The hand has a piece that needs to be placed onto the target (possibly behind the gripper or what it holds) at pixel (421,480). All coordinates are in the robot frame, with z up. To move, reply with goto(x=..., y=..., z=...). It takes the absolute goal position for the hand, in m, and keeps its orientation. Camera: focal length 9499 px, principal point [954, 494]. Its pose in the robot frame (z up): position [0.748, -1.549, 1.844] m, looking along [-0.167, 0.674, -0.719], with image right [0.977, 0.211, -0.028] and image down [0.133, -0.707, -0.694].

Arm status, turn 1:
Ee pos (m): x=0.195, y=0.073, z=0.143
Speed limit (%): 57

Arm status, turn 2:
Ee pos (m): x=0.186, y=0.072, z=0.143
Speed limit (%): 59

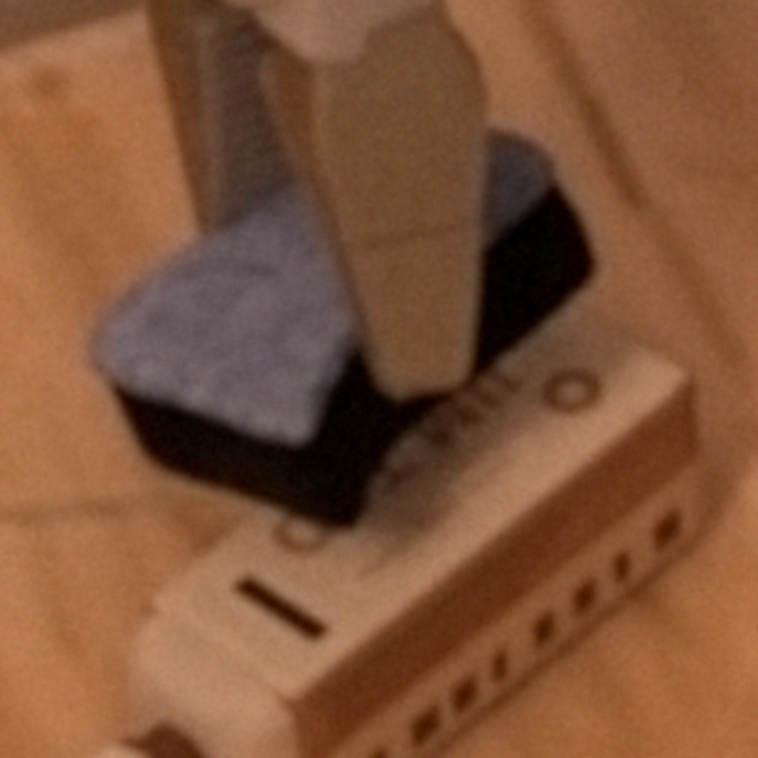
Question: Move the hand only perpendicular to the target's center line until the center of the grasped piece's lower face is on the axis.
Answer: goto(x=0.196, y=0.071, z=0.143)
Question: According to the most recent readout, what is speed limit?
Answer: 59%
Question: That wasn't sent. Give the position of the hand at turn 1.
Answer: x=0.195, y=0.073, z=0.143
